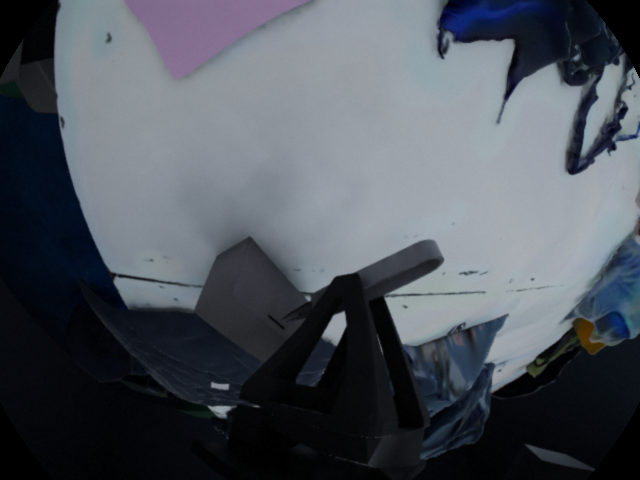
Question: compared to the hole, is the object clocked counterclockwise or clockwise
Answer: counterclockwise

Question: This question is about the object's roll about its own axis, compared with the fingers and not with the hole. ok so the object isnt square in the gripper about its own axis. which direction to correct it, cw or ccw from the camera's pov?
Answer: cw

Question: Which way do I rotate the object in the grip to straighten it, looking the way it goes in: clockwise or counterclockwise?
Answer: clockwise

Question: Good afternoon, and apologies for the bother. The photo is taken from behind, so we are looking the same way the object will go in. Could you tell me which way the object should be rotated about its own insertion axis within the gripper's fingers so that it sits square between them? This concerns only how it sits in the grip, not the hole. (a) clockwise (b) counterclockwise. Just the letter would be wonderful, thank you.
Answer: a

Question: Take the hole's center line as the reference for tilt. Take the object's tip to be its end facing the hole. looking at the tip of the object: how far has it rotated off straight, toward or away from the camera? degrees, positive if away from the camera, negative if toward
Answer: +9°

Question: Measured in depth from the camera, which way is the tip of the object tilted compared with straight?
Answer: Away from the camera

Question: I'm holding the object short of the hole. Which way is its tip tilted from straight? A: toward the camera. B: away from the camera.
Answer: B
